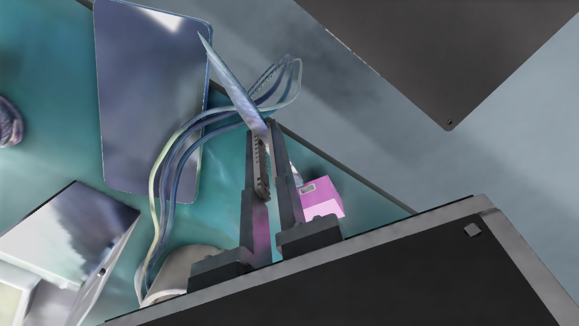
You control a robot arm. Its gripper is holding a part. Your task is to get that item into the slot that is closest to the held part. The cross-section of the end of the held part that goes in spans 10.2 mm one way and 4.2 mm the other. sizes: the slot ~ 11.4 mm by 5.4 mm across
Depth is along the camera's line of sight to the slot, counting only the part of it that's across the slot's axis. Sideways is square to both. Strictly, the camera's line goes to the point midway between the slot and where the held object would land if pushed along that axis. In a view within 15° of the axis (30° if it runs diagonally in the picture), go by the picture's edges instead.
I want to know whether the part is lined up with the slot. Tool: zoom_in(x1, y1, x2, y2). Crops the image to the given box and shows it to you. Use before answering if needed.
zoom_in(250, 150, 350, 250)
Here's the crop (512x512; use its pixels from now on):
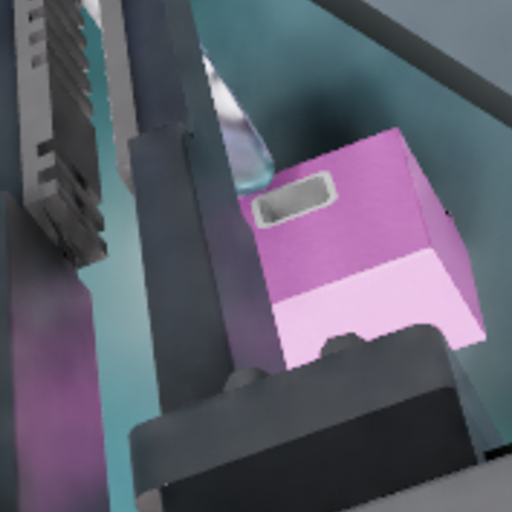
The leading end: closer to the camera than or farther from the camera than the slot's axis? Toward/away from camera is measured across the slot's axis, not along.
Farther
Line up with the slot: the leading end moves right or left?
Right
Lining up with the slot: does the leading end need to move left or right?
Right
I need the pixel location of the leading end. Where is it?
(254, 185)
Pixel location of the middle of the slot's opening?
(293, 200)
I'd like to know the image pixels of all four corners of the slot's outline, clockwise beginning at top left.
(257, 199), (323, 173), (330, 201), (262, 226)
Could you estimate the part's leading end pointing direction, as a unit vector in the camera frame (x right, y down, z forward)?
[0.40, 0.60, 0.69]
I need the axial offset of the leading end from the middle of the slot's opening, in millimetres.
1.9 mm
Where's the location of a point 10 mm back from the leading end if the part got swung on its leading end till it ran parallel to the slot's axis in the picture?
(229, 151)
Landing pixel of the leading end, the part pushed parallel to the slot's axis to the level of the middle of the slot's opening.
(258, 192)
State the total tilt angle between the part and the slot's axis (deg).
2 degrees
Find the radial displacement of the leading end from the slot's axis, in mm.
6.5 mm
